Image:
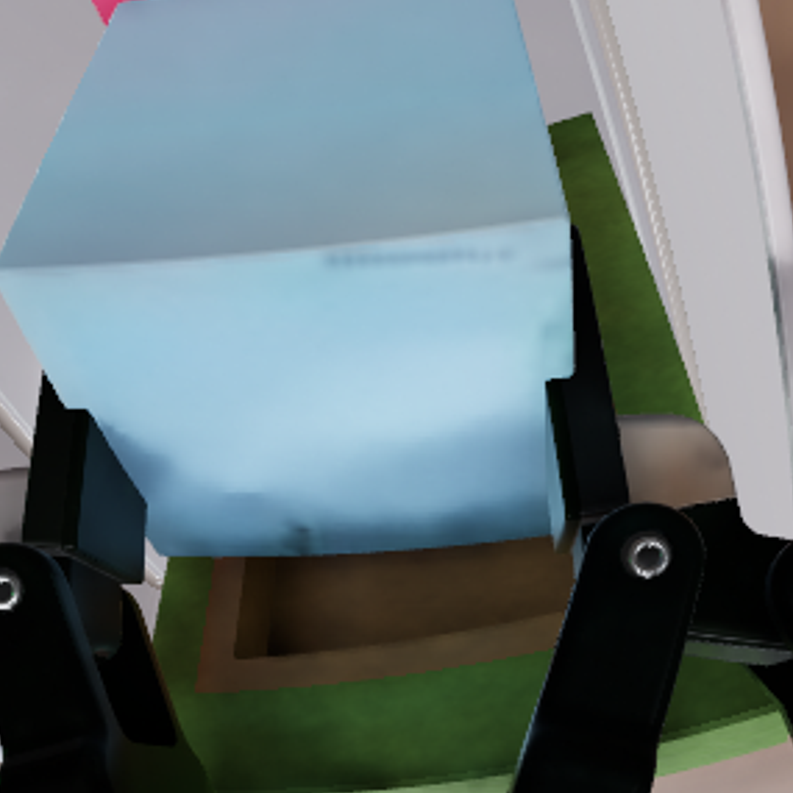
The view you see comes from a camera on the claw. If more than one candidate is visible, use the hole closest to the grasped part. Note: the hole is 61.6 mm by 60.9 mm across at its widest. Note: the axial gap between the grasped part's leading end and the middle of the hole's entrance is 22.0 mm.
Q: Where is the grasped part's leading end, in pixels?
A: [364, 393]
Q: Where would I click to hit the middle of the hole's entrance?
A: [414, 485]
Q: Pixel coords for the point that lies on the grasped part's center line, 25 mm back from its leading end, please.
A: [337, 288]
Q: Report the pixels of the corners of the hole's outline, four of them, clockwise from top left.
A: [266, 392], [561, 322], [618, 597], [232, 660]
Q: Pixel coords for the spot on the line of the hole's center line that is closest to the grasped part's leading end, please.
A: [373, 409]
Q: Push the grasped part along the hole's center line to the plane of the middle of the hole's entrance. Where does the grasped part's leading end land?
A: [405, 469]
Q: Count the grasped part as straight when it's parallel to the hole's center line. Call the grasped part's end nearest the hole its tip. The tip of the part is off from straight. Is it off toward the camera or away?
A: away
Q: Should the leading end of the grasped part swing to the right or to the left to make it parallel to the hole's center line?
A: right
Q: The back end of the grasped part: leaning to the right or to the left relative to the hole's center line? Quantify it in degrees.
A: 7.8° right
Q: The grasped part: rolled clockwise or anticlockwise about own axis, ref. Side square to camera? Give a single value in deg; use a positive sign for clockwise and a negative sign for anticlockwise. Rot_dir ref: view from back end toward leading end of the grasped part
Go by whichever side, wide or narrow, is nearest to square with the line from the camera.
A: 12.3
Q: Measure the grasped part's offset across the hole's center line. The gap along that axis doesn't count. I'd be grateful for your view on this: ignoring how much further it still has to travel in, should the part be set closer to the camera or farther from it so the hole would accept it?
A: closer
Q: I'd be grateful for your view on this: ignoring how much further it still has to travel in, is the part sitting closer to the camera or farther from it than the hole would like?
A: farther
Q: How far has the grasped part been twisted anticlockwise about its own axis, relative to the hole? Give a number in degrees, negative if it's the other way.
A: -1.3
